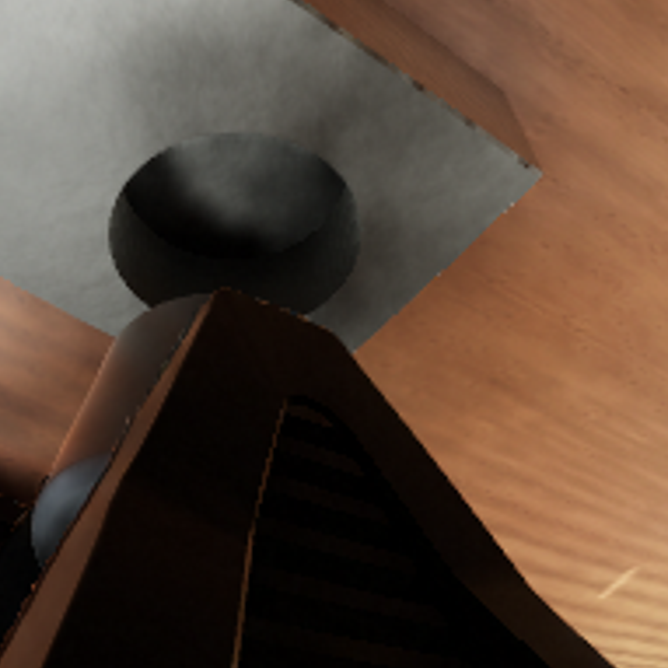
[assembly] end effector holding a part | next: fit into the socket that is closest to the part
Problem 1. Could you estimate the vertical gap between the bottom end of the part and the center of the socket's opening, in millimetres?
23.2
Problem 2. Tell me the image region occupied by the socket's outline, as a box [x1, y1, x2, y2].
[108, 132, 361, 333]
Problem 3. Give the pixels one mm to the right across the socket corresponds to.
7.7
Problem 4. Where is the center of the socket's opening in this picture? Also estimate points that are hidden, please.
(235, 240)
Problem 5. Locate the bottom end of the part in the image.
(235, 409)
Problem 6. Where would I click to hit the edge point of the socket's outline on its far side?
(237, 333)
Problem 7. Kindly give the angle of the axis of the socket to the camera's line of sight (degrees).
37.9
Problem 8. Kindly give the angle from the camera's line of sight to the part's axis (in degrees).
41.6
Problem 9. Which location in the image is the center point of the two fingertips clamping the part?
(186, 415)
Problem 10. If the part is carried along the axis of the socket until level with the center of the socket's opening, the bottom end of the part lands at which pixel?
(232, 281)
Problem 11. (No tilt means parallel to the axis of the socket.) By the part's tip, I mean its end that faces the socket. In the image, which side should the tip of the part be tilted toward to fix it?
Left
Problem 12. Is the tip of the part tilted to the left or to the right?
The tip is tilted to the right.
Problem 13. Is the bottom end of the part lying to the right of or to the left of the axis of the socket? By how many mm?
0.5 mm left
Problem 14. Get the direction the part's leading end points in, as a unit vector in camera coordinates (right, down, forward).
[0.20, -0.41, 0.89]
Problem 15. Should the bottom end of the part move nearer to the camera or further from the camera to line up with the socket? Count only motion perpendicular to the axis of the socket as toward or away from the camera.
nearer
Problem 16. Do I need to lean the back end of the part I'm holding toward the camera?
No.
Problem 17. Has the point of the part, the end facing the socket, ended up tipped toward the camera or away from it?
Away from it
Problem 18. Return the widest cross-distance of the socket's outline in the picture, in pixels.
253
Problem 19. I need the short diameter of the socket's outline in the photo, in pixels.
199
